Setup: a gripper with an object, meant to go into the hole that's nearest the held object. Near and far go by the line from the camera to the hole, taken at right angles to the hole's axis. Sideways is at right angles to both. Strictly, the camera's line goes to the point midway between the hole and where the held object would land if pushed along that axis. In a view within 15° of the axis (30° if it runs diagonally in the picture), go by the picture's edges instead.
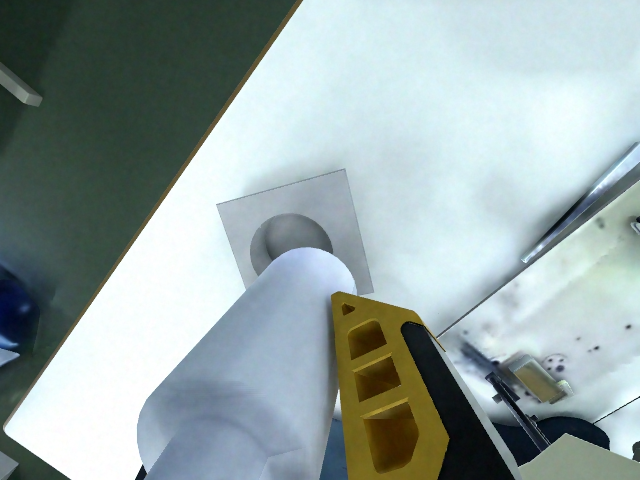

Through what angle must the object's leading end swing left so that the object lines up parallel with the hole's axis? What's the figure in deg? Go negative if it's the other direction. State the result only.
+5

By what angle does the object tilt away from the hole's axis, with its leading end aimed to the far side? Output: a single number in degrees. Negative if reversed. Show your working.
If it were straight, the object would be seen about 27° from end-on
It's seen about 25° from end-on
Its tail end leans 27 - 25 = 2° to the near side, so its leading end points to the far side
So: +2

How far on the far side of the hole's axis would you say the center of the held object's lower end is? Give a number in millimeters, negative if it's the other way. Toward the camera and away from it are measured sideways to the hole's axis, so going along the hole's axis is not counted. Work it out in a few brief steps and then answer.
Leading end at [308, 294], hole at [291, 255]
Gap along the axis ≈ 34.5 mm
Pushed straight in, it lands at [314, 273]
Its miss has a component of 7.2 px to the far side
Scale that way ≈ 1.28 px/mm
Offset = 7.2 / 1.28 = 5.6 mm
So: +5.6

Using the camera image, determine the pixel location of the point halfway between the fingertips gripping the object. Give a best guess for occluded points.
[281, 327]

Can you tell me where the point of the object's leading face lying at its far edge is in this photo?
[289, 333]

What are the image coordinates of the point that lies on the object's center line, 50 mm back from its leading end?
[283, 342]

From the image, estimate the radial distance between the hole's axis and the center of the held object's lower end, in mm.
21.7 mm
